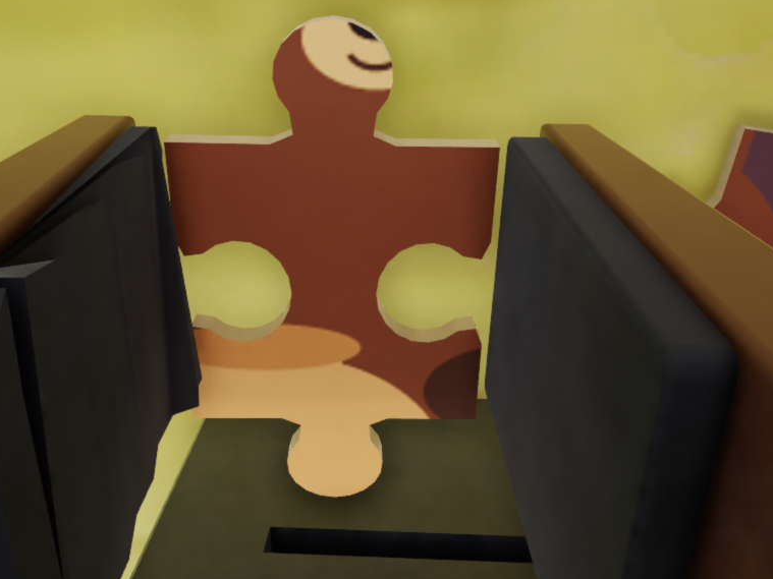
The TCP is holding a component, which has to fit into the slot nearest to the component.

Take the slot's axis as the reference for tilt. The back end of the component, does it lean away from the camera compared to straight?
No
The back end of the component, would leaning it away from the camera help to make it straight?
Yes
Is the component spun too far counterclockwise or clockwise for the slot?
Counterclockwise
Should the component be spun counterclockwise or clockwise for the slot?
Clockwise
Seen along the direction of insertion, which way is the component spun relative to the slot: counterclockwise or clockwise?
It's spun counterclockwise.
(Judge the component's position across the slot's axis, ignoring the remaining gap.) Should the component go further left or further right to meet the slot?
right
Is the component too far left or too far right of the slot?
left
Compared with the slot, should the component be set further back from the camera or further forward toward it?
Further forward
